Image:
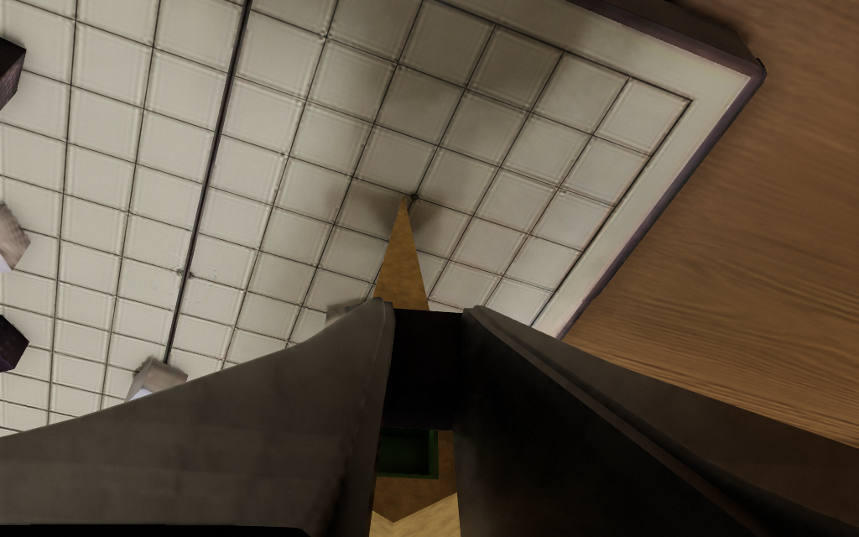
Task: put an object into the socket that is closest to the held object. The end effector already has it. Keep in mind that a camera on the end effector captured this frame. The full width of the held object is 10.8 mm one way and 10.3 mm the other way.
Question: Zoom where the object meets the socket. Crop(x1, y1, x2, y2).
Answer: crop(180, 187, 530, 537)
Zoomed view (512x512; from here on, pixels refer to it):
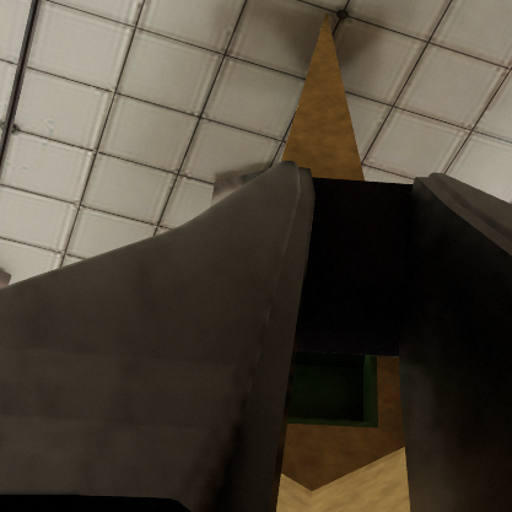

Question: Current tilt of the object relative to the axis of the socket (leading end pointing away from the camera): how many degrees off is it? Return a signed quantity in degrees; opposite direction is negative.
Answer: 2

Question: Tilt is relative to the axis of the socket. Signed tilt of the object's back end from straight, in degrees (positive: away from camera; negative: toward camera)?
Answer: -2°

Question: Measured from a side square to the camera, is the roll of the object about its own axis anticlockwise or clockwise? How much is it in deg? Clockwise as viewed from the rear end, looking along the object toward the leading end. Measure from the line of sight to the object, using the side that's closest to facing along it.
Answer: Anticlockwise, 8°

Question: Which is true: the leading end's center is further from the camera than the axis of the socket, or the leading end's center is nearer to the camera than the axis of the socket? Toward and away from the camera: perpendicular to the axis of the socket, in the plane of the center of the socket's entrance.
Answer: Nearer

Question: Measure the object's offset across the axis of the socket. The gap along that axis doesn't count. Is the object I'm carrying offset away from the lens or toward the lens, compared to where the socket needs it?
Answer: It's offset toward the lens.
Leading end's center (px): [345, 305]
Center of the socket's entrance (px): [315, 372]
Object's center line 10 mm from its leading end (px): [357, 235]
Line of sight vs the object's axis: 36°
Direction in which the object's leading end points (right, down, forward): [-0.11, 0.71, 0.69]
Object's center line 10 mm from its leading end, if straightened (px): [356, 231]
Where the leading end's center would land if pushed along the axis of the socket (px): [329, 413]
